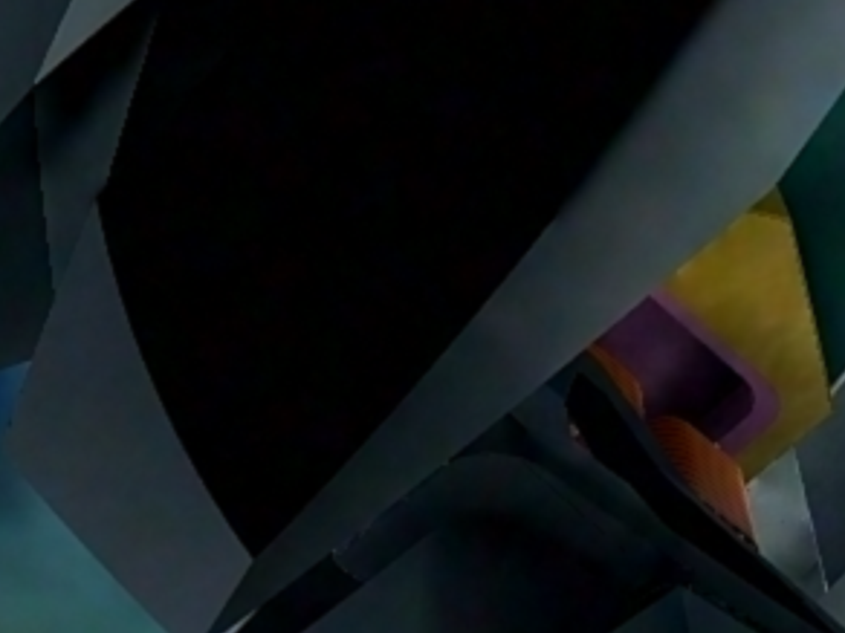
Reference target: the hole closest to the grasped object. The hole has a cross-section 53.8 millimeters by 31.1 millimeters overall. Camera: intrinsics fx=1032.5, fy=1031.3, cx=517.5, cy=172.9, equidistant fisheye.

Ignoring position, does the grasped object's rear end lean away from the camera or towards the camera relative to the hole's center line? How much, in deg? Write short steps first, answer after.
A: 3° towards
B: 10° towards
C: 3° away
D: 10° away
If it were straight, the grasped object would be seen about 34° from end-on
It's seen about 37° from end-on
Its rear end leans 37 - 34 = 3° away from the camera, so its leading end points towards the camera
So: C
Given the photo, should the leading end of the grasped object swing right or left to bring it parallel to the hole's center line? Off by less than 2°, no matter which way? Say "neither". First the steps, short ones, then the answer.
Leading end at [599, 447]
10 mm back along its center line: [601, 481]
If it were straight, that would be at [597, 479]
The difference has a component of 3.6 px right
At about 5.83 px/mm, that's 3.6 / 5.83 = 0.6 mm
Its rear end leans asin(0.6 / 10) = 3° that way, so its leading end points left
So: Right
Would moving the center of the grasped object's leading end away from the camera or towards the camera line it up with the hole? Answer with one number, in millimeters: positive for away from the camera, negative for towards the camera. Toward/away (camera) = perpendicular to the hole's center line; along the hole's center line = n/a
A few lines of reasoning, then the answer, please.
Leading end at [599, 447], hole at [627, 370]
Gap along the axis ≈ 32.7 mm
Pushed straight in, it lands at [603, 360]
Its miss has a component of 9.2 px towards the camera
Scale that way ≈ 4.17 px/mm
Offset = 9.2 / 4.17 = 2.2 mm
So: 2.2
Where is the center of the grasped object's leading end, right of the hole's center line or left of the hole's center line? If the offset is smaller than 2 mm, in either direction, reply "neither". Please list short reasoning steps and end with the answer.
Leading end at [599, 447], hole at [627, 370]
Gap along the axis ≈ 32.7 mm
Pushed straight in, it lands at [603, 360]
Its miss has a component of 23.6 px left
Scale that way ≈ 4.8 px/mm
Offset = 23.6 / 4.8 = 4.9 mm
So: Left
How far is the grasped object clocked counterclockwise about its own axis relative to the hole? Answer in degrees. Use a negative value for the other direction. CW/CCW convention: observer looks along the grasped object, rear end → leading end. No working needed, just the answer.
-2
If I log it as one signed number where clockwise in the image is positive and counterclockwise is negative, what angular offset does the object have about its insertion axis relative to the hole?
2°
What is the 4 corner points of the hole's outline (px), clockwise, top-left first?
[481, 337], [584, 238], [768, 399], [664, 485]
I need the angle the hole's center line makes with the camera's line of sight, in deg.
29°
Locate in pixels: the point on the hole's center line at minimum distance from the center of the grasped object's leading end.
[626, 457]
